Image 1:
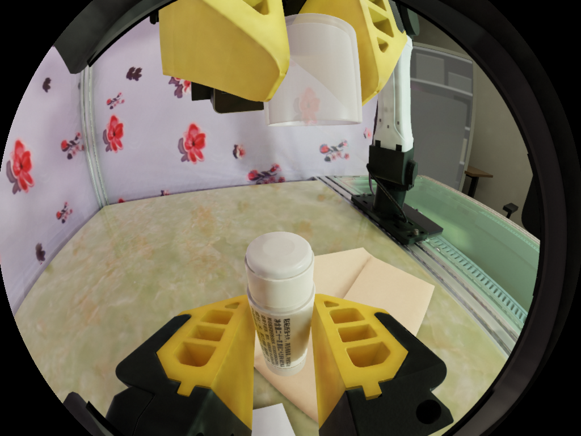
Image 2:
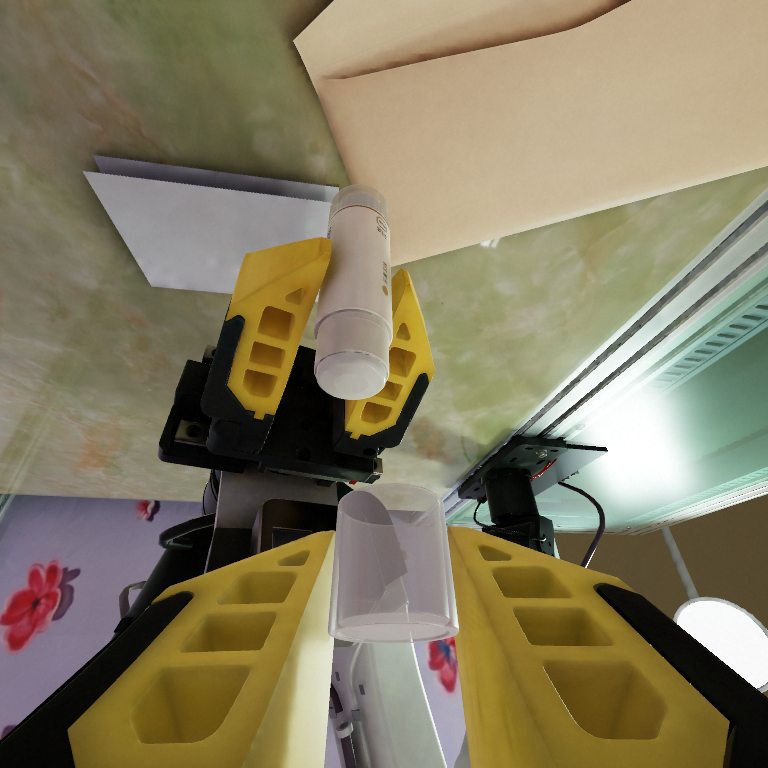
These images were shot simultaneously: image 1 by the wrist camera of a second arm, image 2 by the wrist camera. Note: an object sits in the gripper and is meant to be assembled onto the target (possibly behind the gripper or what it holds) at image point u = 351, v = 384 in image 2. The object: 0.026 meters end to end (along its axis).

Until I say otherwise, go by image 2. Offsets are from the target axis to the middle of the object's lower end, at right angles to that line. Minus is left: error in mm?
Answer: 10 mm
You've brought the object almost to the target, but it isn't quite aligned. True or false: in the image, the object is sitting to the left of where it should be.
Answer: False
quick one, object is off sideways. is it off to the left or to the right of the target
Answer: to the right
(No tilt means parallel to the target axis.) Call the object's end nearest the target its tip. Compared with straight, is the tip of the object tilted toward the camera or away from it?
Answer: The tip is tilted 6° away from the camera.
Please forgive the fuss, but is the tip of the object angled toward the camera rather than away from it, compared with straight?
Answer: No
